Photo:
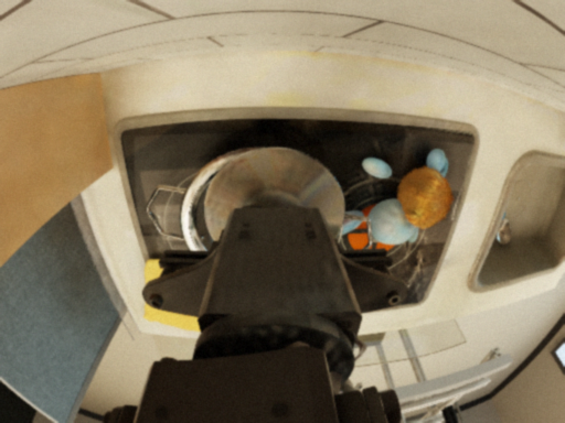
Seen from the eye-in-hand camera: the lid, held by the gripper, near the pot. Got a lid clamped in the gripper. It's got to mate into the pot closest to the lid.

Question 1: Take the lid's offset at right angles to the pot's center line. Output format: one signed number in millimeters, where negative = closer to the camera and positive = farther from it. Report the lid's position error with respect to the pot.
-11.8
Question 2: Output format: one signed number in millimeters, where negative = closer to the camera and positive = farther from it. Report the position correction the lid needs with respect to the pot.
11.8
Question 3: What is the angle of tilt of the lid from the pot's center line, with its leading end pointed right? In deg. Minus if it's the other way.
0
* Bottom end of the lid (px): [274, 216]
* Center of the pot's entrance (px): [260, 230]
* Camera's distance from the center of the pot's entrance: 16.6 cm
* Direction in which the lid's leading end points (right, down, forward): [-0.03, -0.49, 0.87]
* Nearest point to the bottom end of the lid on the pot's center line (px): [260, 233]
